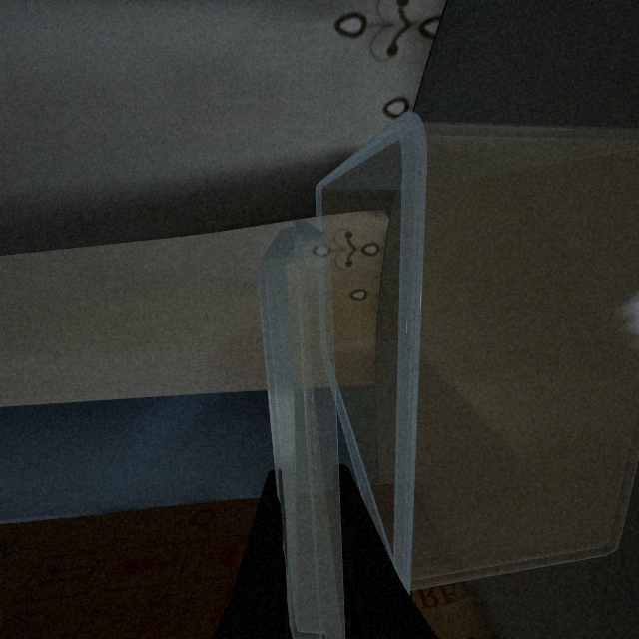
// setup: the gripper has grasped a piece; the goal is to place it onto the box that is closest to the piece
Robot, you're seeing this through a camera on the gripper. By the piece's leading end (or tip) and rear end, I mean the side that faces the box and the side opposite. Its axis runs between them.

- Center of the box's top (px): (337, 306)
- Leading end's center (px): (315, 352)
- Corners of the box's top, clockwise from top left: (315, 184), (407, 105), (395, 615), (321, 352)
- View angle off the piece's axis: 87.8 degrees
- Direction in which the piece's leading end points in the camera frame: [1.00, -0.07, 0.05]
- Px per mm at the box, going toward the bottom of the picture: 2.5
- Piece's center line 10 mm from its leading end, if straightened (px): (292, 354)
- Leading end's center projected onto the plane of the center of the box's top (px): (336, 351)
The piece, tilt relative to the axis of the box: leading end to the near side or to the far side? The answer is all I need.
Near side
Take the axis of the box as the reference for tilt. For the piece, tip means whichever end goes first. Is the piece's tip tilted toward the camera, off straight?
Yes.
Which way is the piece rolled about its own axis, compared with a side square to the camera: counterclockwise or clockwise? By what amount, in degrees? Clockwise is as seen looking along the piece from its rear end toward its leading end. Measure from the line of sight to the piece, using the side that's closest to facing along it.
Clockwise, 21.0 degrees
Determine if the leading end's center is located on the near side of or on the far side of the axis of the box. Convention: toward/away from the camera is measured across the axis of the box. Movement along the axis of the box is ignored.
Far side
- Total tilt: 1.5 degrees
